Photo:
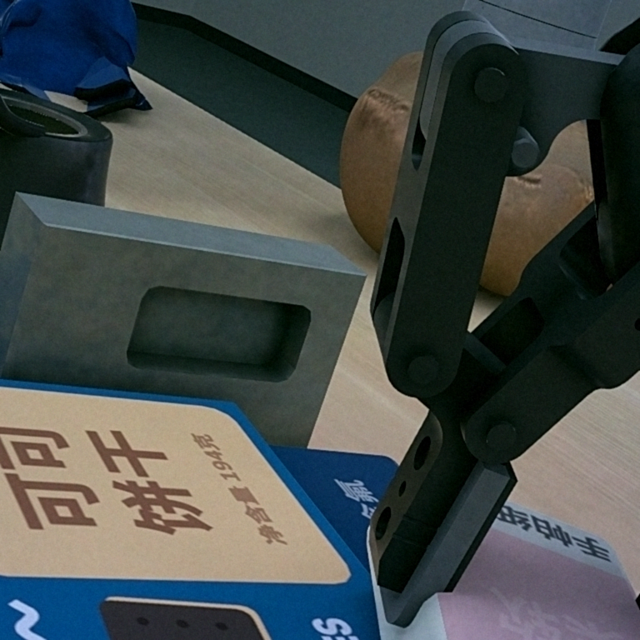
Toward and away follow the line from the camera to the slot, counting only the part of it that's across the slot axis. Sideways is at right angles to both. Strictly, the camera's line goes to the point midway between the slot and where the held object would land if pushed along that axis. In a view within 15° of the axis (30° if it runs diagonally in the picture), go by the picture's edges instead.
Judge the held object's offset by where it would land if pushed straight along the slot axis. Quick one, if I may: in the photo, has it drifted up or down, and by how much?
Up, 10.9 mm

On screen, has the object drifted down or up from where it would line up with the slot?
Up

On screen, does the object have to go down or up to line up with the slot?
Down

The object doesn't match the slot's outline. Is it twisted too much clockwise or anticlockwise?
clockwise

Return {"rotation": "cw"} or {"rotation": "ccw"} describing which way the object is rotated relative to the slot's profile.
{"rotation": "cw"}

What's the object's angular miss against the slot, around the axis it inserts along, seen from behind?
5 degrees clockwise

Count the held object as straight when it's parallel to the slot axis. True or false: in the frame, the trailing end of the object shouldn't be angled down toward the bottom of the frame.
True

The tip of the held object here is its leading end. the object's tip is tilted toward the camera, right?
no

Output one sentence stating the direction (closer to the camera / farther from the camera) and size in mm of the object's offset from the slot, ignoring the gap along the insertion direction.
The object is 8.7 mm farther from the camera.

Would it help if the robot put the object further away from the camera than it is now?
No

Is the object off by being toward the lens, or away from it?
Away from the lens, 8.7 mm.
